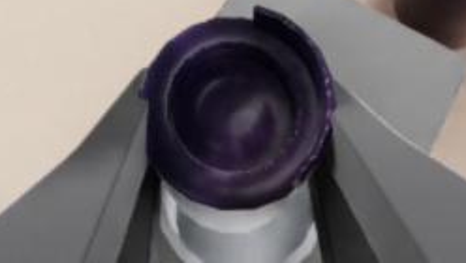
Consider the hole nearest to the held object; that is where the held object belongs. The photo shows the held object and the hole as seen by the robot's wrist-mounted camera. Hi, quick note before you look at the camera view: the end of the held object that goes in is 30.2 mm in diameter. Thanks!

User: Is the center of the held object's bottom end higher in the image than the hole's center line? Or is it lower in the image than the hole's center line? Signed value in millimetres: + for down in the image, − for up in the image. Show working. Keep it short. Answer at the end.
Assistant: Lower end at (230, 155), hole at (240, 183)
Gap along the axis ≈ 9.9 mm
Pushed straight in, it lands at (231, 167)
Its miss has a component of 16.8 px up in the image
Scale that way ≈ 4.56 px/mm
Offset = 16.8 / 4.56 = 3.7 mm
Answer: -3.7
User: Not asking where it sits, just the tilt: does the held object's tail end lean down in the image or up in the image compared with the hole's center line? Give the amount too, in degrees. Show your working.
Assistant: Lower end at (230, 155)
30 mm back along its center line: (232, 123)
If it were straight, that would be at (227, 110)
The difference has a component of 13.5 px down in the image
At about 5.62 px/mm, that's 13.5 / 5.62 = 2.4 mm
Its tail end leans asin(2.4 / 30) = 5° that way, so its lower end points up in the image
Answer: Down, 5 degrees
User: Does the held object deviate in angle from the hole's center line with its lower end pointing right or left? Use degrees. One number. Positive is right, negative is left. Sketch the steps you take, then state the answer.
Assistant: Lower end at (230, 155)
30 mm back along its center line: (232, 123)
If it were straight, that would be at (227, 110)
The difference has a component of 4.7 px right
At about 5.61 px/mm, that's 4.7 / 5.61 = 0.8 mm
Its tail end leans asin(0.8 / 30) = 2° that way, so its lower end points left
Answer: -2
